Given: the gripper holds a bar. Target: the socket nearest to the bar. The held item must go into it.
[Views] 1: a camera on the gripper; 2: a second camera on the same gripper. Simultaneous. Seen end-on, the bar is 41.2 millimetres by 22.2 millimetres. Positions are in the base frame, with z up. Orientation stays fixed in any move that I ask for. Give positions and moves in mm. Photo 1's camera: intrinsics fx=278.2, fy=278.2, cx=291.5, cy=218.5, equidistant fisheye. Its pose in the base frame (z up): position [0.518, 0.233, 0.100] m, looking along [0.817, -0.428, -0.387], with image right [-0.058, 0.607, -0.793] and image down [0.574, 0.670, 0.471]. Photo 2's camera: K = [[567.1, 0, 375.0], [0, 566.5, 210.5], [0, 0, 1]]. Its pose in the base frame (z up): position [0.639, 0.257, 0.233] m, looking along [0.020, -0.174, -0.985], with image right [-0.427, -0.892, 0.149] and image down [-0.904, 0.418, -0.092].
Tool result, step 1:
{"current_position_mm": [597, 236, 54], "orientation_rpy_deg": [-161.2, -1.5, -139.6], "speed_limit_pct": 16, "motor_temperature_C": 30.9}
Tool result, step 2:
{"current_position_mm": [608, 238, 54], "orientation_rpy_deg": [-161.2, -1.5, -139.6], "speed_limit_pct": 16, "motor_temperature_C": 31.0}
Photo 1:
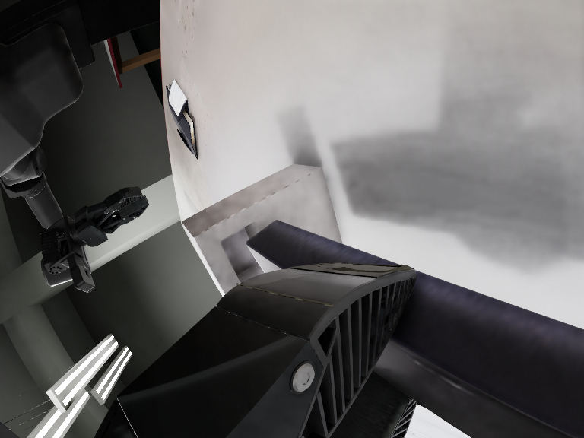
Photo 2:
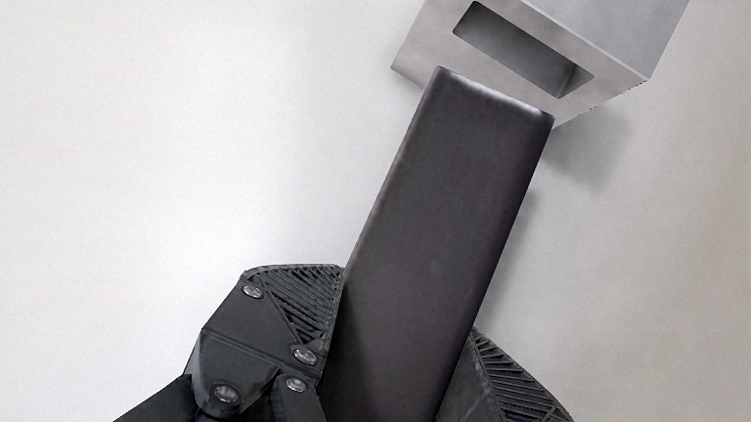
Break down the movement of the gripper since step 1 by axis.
[11, 2, 0]
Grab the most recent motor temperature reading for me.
31.0 C
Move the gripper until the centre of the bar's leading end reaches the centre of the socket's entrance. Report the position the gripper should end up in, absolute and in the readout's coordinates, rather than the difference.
[617, 227, 65]
